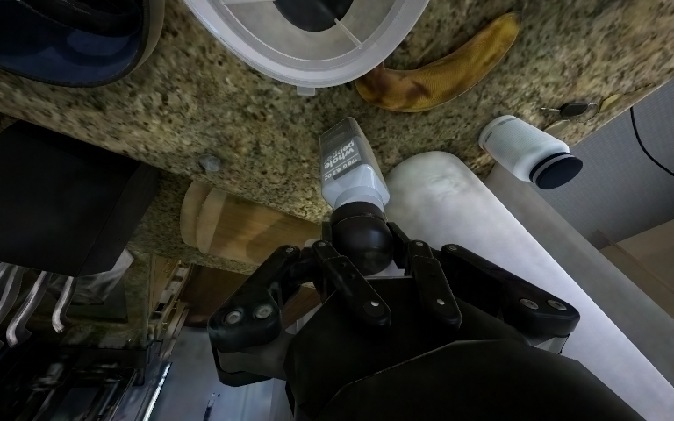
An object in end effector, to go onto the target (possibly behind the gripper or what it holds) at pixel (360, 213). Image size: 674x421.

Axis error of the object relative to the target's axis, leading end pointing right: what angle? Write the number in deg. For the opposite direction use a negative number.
1.5
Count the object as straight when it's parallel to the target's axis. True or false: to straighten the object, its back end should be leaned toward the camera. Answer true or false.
true
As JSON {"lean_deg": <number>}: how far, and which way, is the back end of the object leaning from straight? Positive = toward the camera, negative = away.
{"lean_deg": -2.4}
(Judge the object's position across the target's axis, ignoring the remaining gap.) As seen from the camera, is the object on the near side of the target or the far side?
far
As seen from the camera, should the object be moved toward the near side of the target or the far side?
near
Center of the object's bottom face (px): [356, 220]
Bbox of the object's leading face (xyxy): [329, 200, 383, 236]
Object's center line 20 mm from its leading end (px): [359, 239]
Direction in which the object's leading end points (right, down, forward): [-0.06, -0.73, 0.68]
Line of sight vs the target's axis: 46.6°
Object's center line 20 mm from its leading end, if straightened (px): [359, 238]
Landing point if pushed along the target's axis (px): [355, 217]
